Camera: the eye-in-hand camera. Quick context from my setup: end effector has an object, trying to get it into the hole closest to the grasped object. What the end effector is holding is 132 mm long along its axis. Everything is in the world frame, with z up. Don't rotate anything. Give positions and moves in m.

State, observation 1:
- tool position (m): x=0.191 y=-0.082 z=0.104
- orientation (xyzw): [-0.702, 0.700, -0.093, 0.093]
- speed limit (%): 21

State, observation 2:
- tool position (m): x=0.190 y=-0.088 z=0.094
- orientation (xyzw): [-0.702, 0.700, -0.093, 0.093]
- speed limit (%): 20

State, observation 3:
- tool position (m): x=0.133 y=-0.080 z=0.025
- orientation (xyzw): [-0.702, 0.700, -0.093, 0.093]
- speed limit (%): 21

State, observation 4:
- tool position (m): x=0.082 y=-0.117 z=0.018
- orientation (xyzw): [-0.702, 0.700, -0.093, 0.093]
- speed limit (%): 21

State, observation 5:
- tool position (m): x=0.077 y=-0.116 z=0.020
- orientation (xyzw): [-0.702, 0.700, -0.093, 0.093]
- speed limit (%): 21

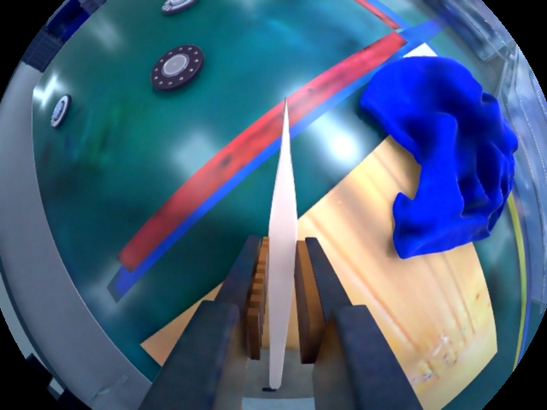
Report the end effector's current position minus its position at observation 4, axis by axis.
x=-0.005 y=0.001 z=0.002

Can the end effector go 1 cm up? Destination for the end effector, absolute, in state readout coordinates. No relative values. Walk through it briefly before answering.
Now at x=0.077 y=-0.116 z=0.020
Move by x=0.000 y=0.000 z=0.010
x: 0.077 + 0.000 = 0.077
y: -0.116 + 0.000 = -0.116
z: 0.020 + 0.010 = 0.030
=> x=0.077 y=-0.116 z=0.030
